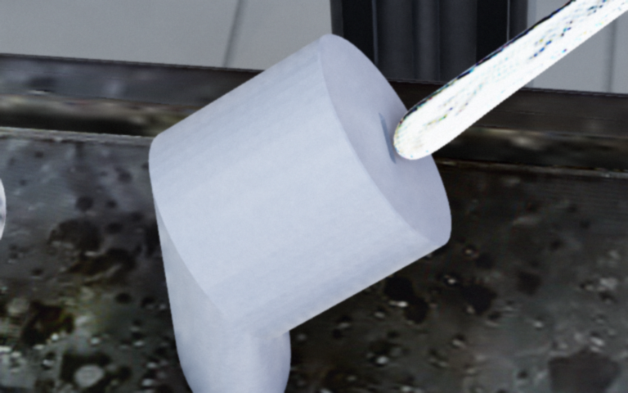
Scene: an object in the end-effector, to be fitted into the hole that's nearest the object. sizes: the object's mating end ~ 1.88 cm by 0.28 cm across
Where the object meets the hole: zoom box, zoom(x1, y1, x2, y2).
zoom(328, 0, 628, 300)
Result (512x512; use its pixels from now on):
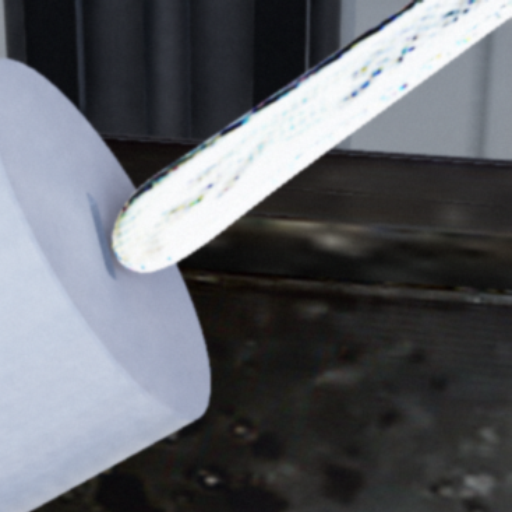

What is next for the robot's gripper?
Swing the object's rear end 5° toward the bottom of the picture and 2° to the far side, pivoting on its leading end. Move the object 3.7 mm toward the top of the picture and 2.1 mm to the far side. Then guide it straight in.
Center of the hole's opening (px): [101, 236]
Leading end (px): [115, 253]
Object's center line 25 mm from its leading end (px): [233, 172]
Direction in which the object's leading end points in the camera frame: [-0.77, 0.53, 0.36]
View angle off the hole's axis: 74°
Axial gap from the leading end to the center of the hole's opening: 1.2 mm
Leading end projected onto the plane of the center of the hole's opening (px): [109, 257]
